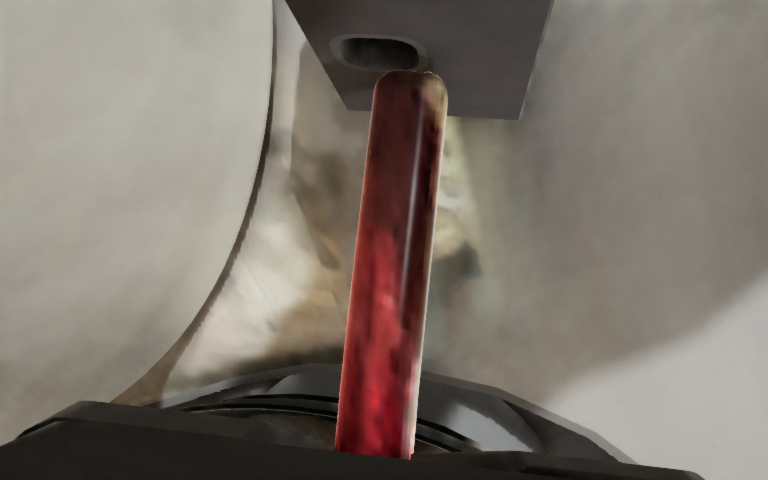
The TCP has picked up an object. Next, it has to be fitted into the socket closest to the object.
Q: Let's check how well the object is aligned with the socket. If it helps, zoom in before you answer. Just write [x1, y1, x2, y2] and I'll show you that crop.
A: [280, 0, 630, 350]
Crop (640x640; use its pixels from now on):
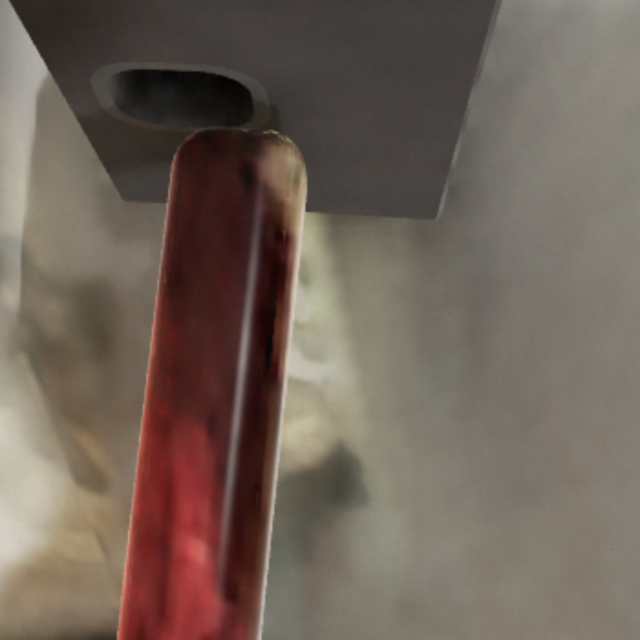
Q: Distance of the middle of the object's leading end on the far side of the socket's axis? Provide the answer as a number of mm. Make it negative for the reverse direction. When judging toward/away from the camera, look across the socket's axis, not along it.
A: 1.6
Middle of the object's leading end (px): (243, 137)
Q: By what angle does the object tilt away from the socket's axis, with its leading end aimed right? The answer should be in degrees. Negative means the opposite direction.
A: 0
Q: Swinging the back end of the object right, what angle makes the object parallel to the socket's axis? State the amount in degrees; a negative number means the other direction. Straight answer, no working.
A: 0
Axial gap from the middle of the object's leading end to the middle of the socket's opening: 2.8 mm
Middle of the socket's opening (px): (181, 100)
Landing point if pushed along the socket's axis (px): (246, 113)
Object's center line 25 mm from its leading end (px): (221, 350)
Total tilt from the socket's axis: 1°
